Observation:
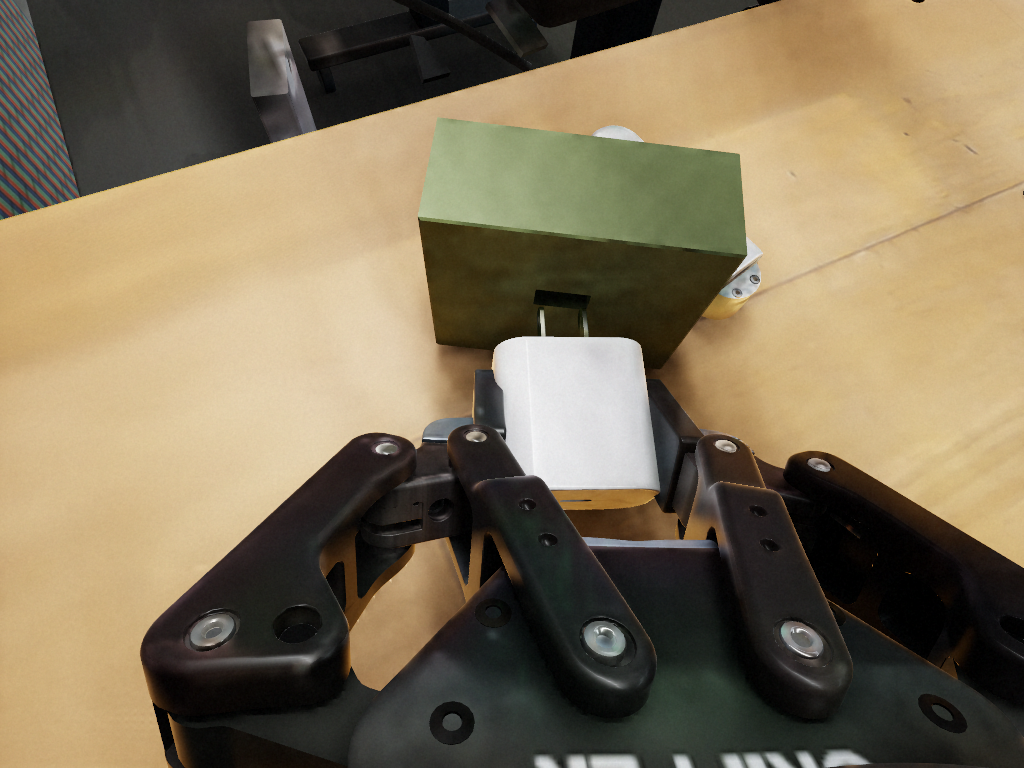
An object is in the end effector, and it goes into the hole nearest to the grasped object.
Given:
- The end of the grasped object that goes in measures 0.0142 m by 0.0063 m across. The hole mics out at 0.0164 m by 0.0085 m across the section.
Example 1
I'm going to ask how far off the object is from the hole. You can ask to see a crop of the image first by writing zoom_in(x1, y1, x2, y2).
zoom_in(440, 220, 680, 460)
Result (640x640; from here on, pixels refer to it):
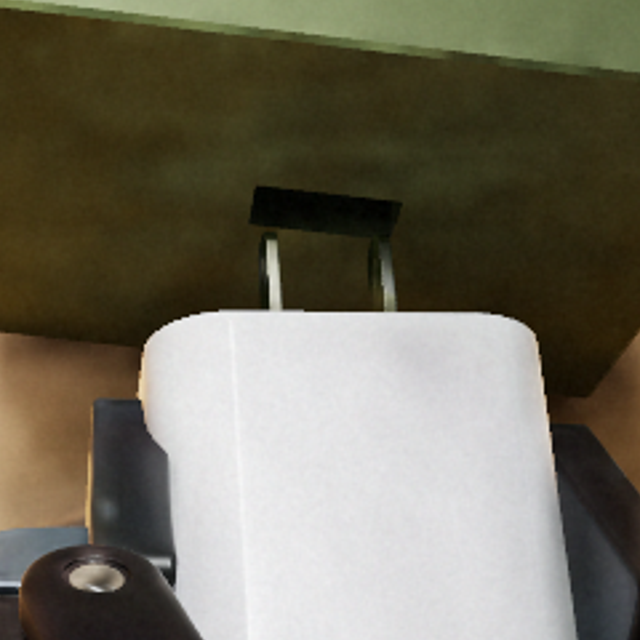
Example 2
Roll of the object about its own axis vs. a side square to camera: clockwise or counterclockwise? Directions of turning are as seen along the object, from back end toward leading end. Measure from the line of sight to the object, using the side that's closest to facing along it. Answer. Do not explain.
Clockwise
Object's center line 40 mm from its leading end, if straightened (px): (298, 575)
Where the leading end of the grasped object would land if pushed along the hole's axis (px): (323, 228)
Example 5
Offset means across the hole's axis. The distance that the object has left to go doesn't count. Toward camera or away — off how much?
3.2 mm away from the camera.
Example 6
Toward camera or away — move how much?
3.2 mm toward the camera.
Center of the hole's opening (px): (324, 213)
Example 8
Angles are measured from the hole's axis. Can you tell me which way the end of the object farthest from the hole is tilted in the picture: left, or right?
Right
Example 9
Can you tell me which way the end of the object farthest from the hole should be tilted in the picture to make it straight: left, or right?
Left
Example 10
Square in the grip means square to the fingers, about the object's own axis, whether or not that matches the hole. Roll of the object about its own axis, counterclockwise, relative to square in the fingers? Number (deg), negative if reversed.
1
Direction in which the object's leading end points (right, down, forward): [-0.03, -0.92, 0.39]
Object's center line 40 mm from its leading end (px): (348, 576)
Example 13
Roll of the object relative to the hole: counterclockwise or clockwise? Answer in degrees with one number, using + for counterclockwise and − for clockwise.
-1
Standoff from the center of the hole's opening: 1.5 mm
